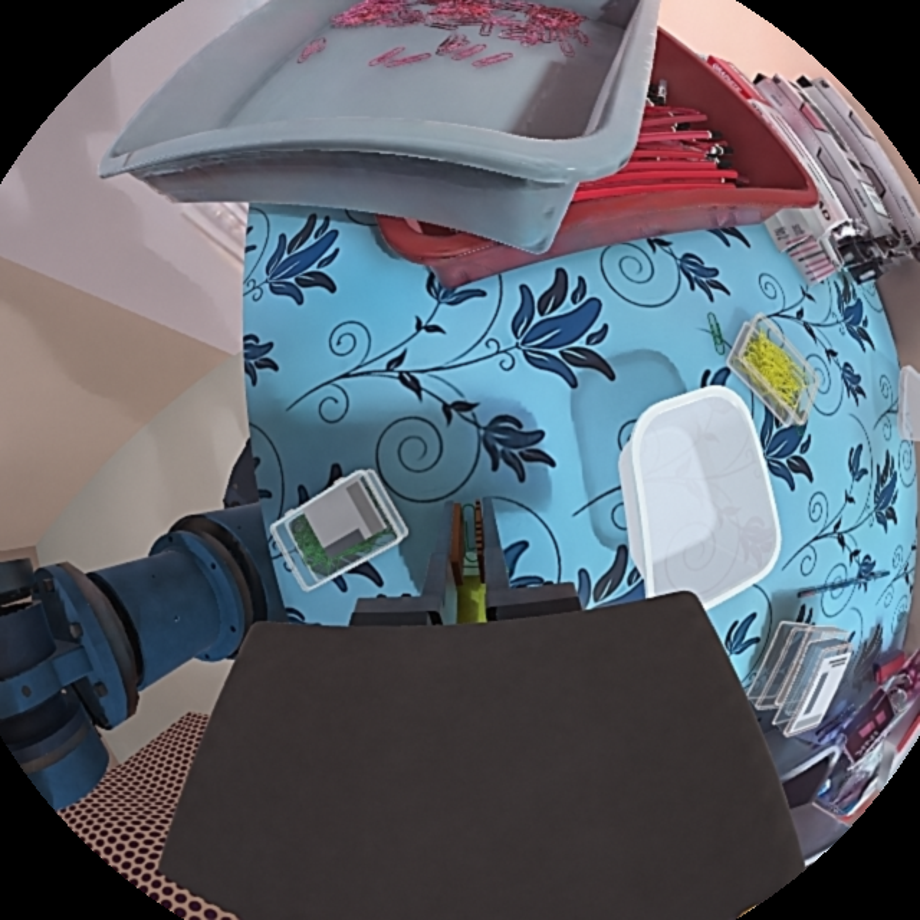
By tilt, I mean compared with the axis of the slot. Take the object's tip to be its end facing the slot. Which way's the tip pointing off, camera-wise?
Away from the camera.
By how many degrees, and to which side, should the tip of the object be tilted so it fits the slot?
3.3° to the left
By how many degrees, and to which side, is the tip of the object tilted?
3.3° to the right
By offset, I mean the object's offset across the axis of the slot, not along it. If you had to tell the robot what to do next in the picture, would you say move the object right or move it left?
I'd say move it left.
